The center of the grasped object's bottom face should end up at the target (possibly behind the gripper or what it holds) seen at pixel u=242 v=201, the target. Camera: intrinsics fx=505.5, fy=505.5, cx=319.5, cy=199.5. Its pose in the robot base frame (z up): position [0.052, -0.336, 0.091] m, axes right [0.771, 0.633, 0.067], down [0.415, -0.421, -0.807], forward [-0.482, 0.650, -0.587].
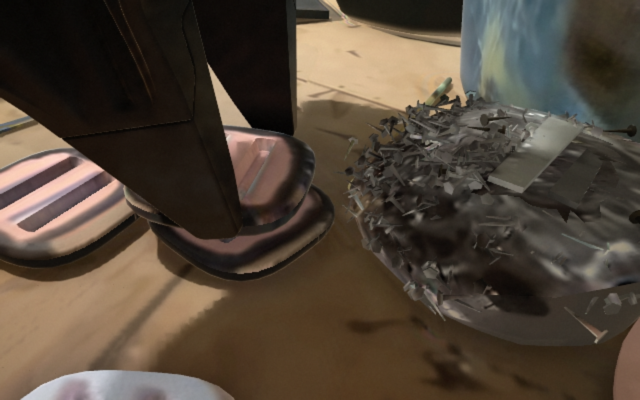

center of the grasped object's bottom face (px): (226, 183)
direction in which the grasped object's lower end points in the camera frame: [-0.04, 0.81, 0.59]
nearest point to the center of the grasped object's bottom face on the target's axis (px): (242, 186)
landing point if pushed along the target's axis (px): (226, 198)
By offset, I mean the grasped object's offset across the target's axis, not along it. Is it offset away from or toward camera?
Away
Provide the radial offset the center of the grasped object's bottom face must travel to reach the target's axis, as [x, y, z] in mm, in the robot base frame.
[4.0, 2.0, 0.0]
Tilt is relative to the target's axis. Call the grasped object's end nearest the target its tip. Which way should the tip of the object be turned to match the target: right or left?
Left
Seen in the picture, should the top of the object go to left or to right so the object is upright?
right
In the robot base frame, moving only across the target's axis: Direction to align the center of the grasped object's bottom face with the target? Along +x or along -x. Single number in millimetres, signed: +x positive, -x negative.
4
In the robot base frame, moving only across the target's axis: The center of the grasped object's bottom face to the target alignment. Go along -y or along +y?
+y
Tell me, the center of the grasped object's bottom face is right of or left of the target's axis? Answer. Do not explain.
left
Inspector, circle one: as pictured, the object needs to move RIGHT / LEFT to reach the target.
Right
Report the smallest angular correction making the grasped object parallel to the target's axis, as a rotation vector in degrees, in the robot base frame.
[-1, 1, 0]
